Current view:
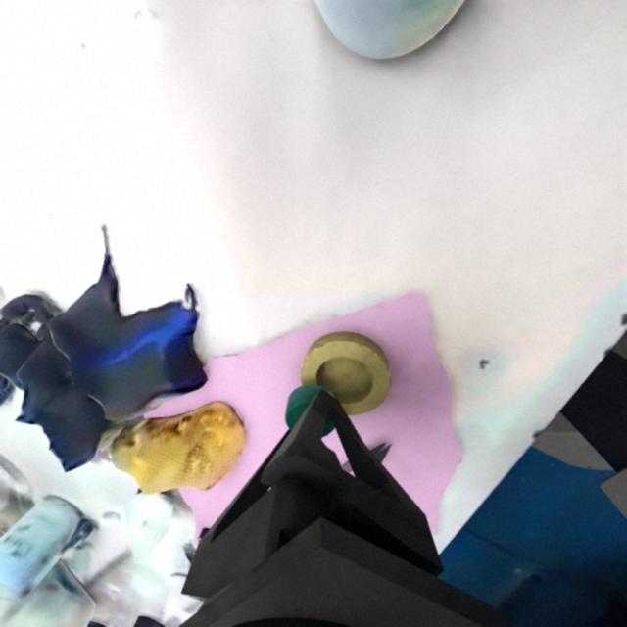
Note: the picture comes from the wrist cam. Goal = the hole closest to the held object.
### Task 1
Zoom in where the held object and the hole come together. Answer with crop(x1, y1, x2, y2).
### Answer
crop(200, 260, 420, 480)
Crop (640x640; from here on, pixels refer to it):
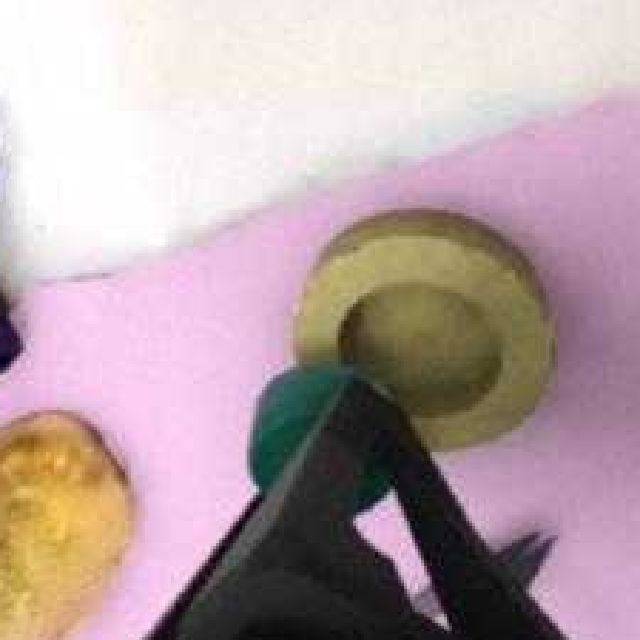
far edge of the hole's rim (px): (405, 416)
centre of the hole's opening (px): (418, 352)
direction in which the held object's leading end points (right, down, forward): [0.03, -0.41, 0.91]

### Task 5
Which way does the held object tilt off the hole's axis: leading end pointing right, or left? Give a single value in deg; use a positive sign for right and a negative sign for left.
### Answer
-8.3

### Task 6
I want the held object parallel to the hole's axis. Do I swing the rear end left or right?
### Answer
left

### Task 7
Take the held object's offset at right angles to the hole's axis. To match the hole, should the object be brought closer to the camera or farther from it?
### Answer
Closer
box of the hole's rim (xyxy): [336, 281, 503, 418]
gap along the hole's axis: 4.7 mm
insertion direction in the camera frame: [0.17, -0.39, 0.90]
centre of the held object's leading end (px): (325, 420)
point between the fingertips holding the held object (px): (329, 448)
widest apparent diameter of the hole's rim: 168 px
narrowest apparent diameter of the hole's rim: 135 px
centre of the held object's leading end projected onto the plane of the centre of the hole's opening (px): (329, 406)
